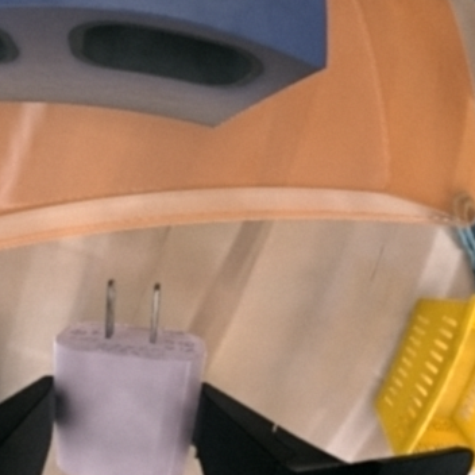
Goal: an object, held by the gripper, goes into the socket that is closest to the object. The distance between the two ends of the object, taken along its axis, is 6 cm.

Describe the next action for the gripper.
Swing the object's rear end 6 degrees left and 3 degrees away from the camera, pivoting on its leading end. Then slide it straight in.
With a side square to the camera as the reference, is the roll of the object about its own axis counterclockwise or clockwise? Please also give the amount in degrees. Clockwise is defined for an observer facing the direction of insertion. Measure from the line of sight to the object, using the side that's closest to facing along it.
Counterclockwise, 6 degrees
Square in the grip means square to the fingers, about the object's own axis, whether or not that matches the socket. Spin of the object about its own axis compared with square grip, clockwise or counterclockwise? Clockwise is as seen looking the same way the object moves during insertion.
Counterclockwise
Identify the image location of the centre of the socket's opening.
(164, 56)
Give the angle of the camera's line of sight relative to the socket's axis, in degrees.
65 degrees
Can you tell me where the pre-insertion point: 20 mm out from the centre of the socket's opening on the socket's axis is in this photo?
(155, 121)
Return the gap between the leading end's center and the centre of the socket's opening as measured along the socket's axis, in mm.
64.1 mm
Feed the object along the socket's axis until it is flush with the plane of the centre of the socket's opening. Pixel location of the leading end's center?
(167, 57)
